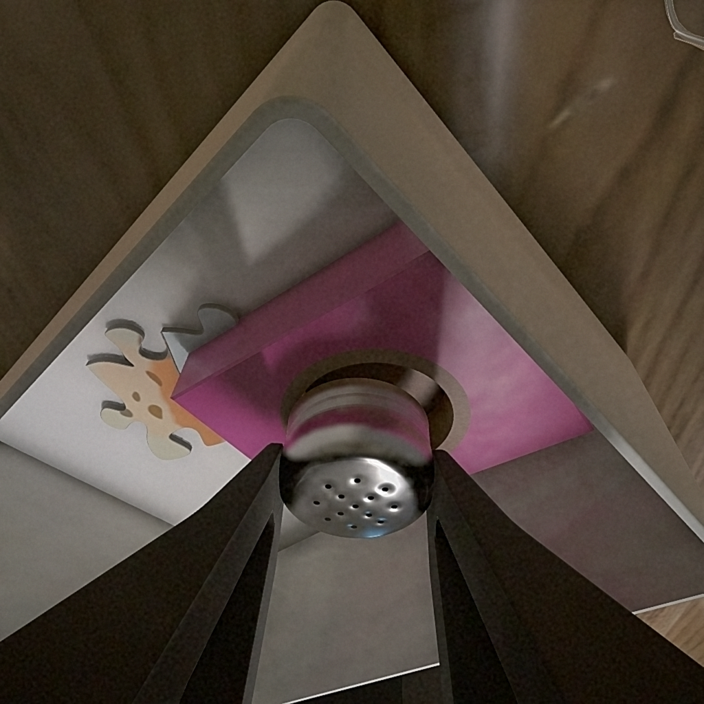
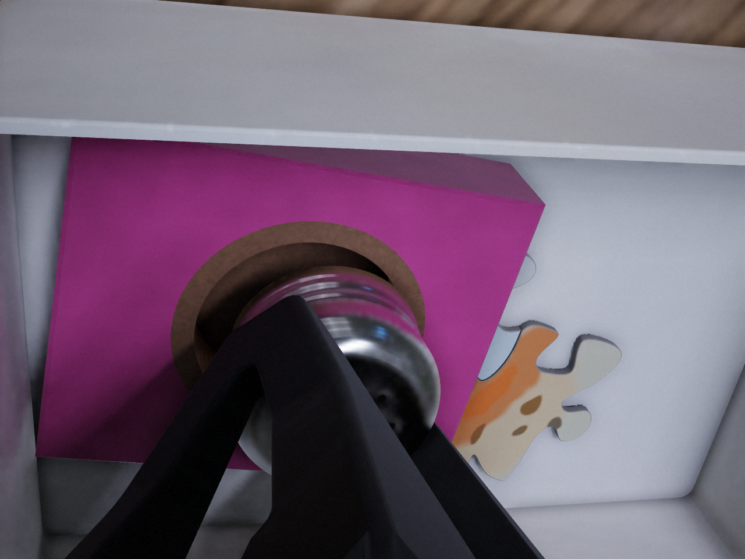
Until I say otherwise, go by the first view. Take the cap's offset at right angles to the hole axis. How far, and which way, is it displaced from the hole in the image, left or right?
3.9 mm left
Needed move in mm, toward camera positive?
1.8 mm
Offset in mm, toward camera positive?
-1.8 mm
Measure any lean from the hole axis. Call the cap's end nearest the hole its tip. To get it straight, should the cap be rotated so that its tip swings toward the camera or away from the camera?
Toward the camera
